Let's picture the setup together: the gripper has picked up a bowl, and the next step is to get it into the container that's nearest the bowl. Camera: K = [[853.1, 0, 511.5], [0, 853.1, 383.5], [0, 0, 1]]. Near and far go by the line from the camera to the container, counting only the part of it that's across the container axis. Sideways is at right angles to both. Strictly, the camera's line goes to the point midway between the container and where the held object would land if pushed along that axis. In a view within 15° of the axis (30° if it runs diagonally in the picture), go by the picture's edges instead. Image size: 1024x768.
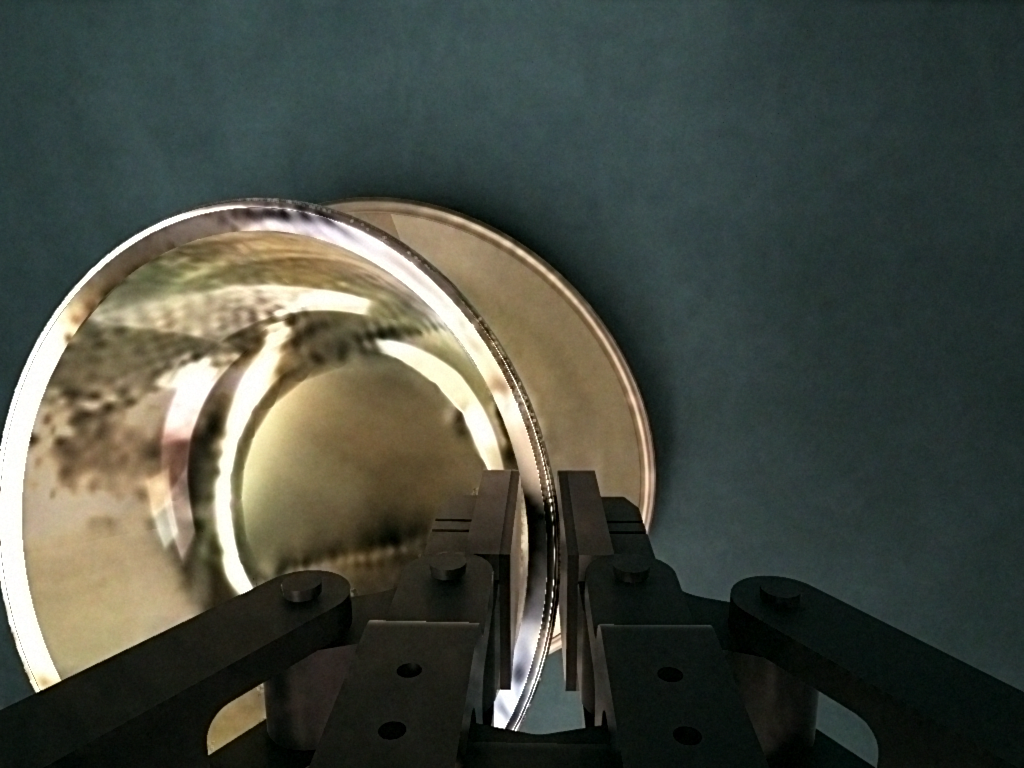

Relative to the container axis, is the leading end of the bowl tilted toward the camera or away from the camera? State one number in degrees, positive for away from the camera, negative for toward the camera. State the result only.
12
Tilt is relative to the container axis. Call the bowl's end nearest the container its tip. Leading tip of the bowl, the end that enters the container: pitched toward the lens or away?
Away
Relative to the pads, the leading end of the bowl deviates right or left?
Right
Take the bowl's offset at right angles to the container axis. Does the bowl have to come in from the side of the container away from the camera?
Yes
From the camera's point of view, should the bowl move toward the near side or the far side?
Toward the near side.
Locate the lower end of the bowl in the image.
(356, 503)
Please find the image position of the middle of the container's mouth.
(396, 459)
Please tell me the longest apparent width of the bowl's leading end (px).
331 px
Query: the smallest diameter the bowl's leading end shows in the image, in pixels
287 px
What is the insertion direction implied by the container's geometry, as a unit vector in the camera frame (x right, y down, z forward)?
[0.29, -0.34, 0.89]
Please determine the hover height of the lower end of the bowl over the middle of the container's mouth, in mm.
23 mm
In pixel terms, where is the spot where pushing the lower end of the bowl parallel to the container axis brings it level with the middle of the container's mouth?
(395, 463)
